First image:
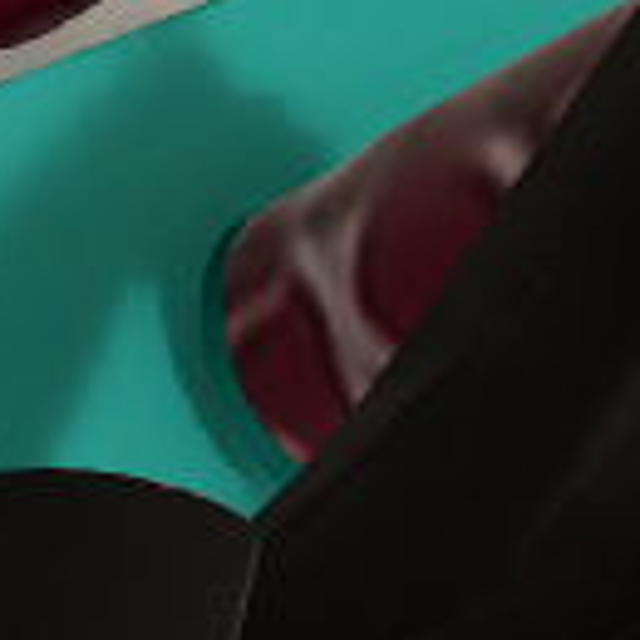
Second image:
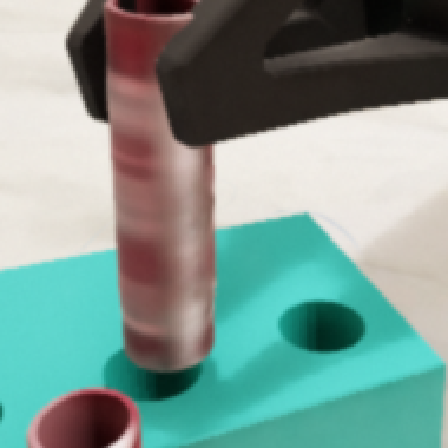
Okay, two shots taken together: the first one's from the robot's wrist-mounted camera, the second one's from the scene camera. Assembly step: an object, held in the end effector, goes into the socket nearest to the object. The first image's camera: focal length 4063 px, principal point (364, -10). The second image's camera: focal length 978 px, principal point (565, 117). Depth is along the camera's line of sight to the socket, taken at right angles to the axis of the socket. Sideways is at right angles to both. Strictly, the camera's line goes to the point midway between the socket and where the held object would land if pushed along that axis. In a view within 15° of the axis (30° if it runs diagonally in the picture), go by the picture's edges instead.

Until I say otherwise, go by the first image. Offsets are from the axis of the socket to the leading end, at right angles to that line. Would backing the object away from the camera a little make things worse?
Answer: No
